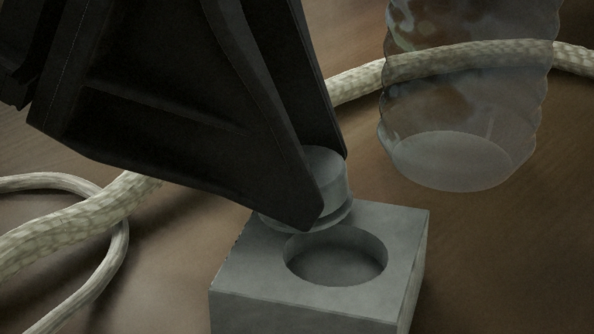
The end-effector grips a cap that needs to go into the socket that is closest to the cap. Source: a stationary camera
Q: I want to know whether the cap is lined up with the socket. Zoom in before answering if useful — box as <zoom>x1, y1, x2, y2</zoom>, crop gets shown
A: <zoom>190, 74, 450, 334</zoom>
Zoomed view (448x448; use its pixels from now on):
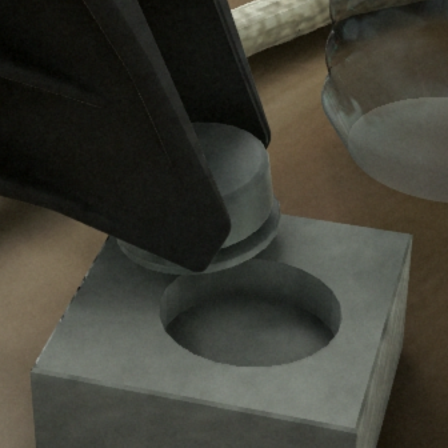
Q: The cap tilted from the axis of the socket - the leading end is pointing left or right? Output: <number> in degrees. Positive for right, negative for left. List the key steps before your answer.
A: Leading end at (198, 224)
10 mm back along its center line: (190, 181)
If it were straight, that would be at (198, 179)
The difference has a component of 7.5 px left
At about 5.49 px/mm, that's 7.5 / 5.49 = 1.4 mm
Its tail end leans asin(1.4 / 10) = 8° that way, so its leading end points right
=> 8
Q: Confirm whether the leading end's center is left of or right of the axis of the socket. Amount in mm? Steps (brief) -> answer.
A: Leading end at (198, 224), socket at (250, 310)
Gap along the axis ≈ 2.6 mm
Pushed straight in, it lands at (198, 236)
Its miss has a component of 52.3 px left
Scale that way ≈ 5.54 px/mm
Offset = 52.3 / 5.54 = 9.4 mm
=> left, 9.4 mm
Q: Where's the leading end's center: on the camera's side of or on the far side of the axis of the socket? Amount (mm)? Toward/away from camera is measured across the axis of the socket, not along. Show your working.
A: Leading end at (198, 224), socket at (250, 310)
Gap along the axis ≈ 2.6 mm
Pushed straight in, it lands at (198, 236)
Its miss has a component of 73.4 px away from the camera
Scale that way ≈ 3.31 px/mm
Offset = 73.4 / 3.31 = 22.2 mm
=> far side, 22.2 mm
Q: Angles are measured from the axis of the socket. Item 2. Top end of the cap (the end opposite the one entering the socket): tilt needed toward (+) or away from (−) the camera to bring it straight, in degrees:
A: -3°
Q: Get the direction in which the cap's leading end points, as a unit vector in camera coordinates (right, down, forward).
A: [0.14, 0.81, 0.56]
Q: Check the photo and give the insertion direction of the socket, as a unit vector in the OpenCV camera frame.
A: [0.01, 0.85, 0.53]
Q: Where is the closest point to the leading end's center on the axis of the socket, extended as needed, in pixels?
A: (250, 298)
